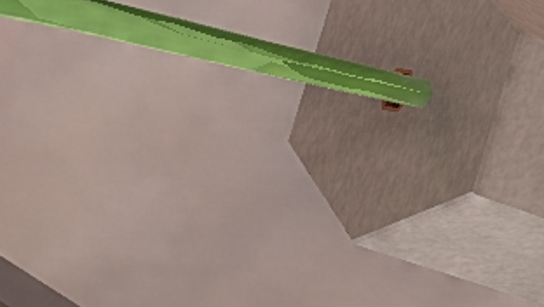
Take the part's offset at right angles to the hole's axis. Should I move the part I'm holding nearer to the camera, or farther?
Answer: I should move it farther.

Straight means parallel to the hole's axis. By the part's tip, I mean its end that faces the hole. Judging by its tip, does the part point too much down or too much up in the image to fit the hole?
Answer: up

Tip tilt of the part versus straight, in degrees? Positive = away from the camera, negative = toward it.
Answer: +10.4°

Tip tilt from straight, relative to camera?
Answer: 10.4° away from the camera.
